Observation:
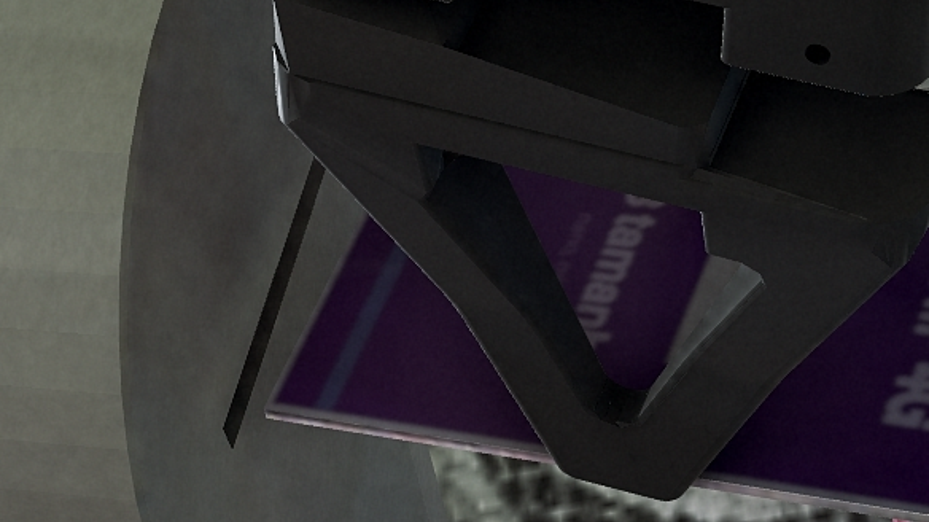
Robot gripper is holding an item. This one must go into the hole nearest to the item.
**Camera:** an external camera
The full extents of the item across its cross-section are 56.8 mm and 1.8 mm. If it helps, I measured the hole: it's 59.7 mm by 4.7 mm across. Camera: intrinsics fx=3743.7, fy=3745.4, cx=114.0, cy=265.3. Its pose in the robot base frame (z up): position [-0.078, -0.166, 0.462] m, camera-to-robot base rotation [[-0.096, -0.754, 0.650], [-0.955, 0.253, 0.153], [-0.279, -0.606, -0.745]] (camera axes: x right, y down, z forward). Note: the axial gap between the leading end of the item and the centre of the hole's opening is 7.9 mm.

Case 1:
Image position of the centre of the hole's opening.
[291, 248]

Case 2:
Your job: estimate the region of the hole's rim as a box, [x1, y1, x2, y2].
[222, 58, 355, 449]

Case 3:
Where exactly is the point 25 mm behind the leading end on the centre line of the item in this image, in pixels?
[533, 282]

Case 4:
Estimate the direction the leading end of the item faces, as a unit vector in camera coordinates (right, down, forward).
[-0.91, -0.13, 0.40]

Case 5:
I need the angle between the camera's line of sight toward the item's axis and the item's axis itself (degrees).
69.8

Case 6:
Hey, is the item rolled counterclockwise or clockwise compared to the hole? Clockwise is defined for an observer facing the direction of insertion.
Clockwise

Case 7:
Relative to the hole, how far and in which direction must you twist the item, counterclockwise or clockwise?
Twist it 9.5° counterclockwise.

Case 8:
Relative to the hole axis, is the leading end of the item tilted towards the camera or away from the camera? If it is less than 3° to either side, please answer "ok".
ok

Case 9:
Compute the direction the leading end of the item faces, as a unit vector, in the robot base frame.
[0.45, 0.89, 0.03]

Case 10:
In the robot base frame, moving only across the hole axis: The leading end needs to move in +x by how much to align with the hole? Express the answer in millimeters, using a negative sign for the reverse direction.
1.6

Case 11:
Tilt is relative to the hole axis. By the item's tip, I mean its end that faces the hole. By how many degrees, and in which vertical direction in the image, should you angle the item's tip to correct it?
3.9° down

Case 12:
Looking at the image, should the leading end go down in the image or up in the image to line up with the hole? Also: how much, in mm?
0.6 mm up

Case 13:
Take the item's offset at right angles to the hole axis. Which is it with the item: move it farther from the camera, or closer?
Move it farther from the camera, 2.1 mm.

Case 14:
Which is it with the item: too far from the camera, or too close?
Too close to the camera, 2.1 mm.

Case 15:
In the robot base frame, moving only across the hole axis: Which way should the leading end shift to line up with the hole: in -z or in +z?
-z

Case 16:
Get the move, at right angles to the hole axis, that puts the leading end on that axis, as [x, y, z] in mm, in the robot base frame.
[1.6, -0.7, -1.4]

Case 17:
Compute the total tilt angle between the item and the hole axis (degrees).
3.9
